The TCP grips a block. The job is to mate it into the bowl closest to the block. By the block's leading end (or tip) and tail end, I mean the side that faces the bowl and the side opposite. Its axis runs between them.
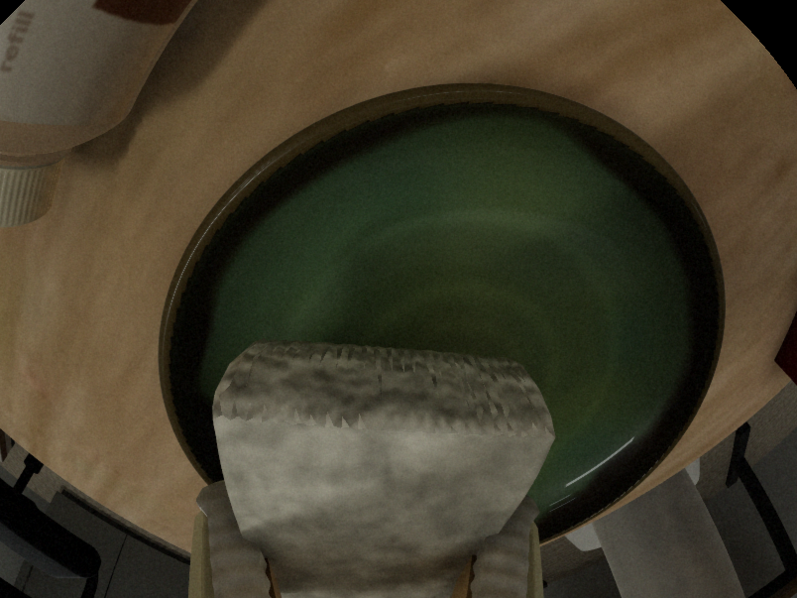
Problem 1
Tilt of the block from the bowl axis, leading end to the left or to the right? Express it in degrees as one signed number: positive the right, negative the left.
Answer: -2

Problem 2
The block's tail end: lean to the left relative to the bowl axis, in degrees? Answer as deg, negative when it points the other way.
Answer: -2

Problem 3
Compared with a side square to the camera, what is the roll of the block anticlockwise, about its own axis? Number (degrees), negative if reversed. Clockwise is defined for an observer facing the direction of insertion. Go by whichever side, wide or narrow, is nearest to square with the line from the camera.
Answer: -5

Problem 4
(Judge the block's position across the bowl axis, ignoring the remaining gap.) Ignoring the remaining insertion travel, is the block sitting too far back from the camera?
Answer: Yes.

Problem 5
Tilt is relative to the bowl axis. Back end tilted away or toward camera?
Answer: toward

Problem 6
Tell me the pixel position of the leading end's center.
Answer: (369, 493)

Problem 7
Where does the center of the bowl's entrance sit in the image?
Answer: (477, 452)

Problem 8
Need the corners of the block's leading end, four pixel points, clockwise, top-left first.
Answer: (253, 335), (514, 355), (430, 567), (286, 561)

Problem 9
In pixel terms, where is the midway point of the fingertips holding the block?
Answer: (367, 505)

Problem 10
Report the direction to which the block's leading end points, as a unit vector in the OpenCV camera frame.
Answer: [-0.01, -0.53, 0.85]

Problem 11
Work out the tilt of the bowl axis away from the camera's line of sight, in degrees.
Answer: 53°

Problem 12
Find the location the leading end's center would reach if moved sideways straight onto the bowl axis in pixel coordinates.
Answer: (481, 470)

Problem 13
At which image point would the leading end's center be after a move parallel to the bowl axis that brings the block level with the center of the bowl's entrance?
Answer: (370, 474)

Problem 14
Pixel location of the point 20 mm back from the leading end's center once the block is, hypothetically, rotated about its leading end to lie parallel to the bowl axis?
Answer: (369, 549)
